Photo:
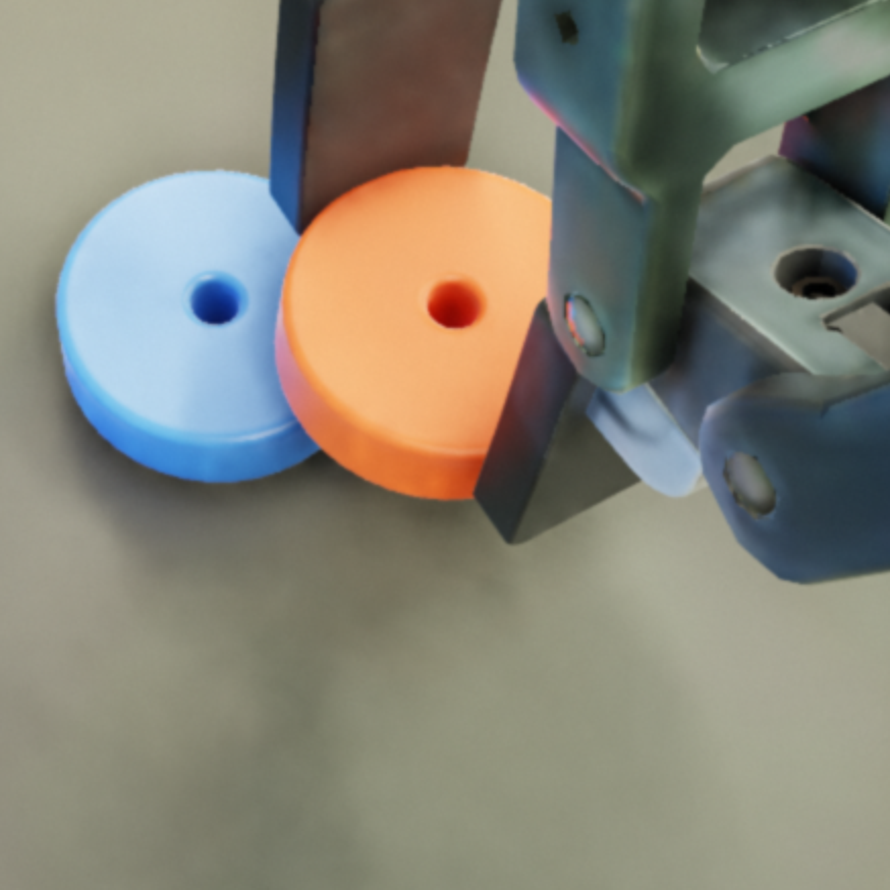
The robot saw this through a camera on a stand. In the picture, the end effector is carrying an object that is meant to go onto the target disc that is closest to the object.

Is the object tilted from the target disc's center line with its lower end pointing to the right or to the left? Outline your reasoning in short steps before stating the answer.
Lower end at (436, 357)
10 mm back along its center line: (453, 304)
If it were straight, that would be at (447, 306)
The difference has a component of 5.3 px to the right
At about 10.0 px/mm, that's 5.3 / 10.0 = 0.5 mm
Its top leans asin(0.5 / 10) = 3° that way, so its lower end points to the left
Answer: left
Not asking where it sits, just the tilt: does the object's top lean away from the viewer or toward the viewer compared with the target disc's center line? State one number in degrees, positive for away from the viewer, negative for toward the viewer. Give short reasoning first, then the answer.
Lower end at (436, 357)
10 mm back along its center line: (453, 304)
If it were straight, that would be at (447, 306)
The difference has a component of 2.6 px away from the viewer
At about 8.45 px/mm, that's 2.6 / 8.45 = 0.3 mm
Its top leans asin(0.3 / 10) = 2° that way, so its lower end points toward the viewer
Answer: 2
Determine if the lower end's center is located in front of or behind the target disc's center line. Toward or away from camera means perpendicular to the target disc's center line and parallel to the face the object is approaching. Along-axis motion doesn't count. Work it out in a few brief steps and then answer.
Lower end at (436, 357), target disc at (215, 300)
Gap along the axis ≈ 2.0 mm
Pushed straight on, it lands at (434, 367)
Its miss has a component of 46.9 px toward the viewer
Scale that way ≈ 7.98 px/mm
Offset = 46.9 / 7.98 = 5.9 mm
Answer: in front
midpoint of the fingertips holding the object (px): (462, 332)
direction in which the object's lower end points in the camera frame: [-0.06, 0.46, 0.89]
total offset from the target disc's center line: 24.8 mm
